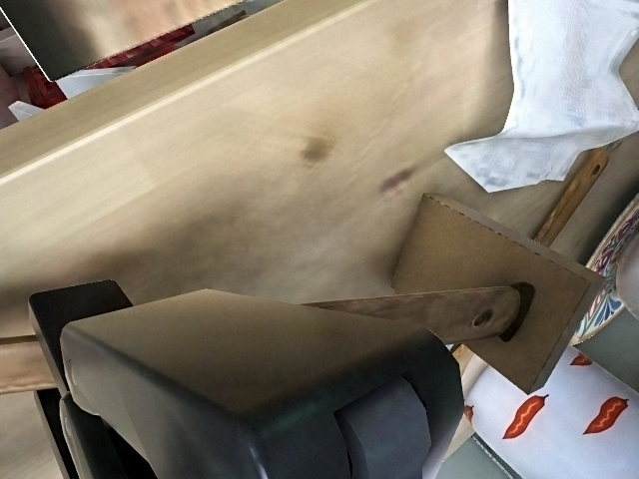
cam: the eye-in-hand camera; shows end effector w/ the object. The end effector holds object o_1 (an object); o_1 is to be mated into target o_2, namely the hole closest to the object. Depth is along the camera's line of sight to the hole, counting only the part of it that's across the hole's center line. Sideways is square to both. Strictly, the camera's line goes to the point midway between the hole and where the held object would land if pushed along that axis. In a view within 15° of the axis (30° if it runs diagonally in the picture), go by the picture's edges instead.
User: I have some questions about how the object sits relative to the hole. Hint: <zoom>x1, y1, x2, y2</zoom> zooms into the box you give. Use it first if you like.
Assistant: <zoom>400, 230, 580, 410</zoom>
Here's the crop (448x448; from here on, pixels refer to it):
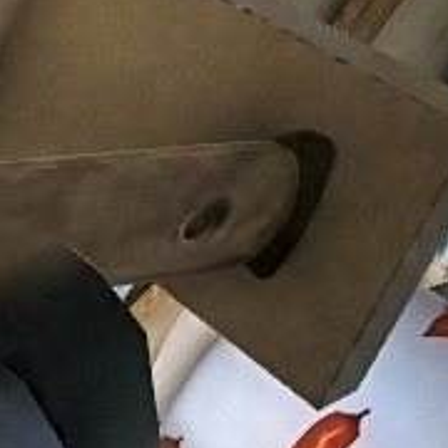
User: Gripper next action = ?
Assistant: Tilt the object's tail end 7 degrees down in the image and 6 degrees towards the camera, pivoting on its leading end. Then push it straight in.
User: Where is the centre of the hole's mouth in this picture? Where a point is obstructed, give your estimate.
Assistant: (275, 199)
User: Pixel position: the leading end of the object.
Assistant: (269, 199)
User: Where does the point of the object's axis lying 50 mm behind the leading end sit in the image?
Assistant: (65, 218)
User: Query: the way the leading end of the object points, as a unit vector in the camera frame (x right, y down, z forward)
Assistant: [0.88, 0.01, 0.48]
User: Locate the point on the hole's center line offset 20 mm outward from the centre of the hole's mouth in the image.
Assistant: (215, 217)
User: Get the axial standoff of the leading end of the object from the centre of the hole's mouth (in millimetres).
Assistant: 2.9 mm
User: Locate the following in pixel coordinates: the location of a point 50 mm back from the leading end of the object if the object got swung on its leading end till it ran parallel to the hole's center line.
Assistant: (101, 248)
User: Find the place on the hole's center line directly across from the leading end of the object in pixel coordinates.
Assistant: (267, 201)
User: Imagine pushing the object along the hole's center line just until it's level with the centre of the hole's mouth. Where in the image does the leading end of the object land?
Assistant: (277, 196)
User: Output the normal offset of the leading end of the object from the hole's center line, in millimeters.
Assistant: 0.7 mm
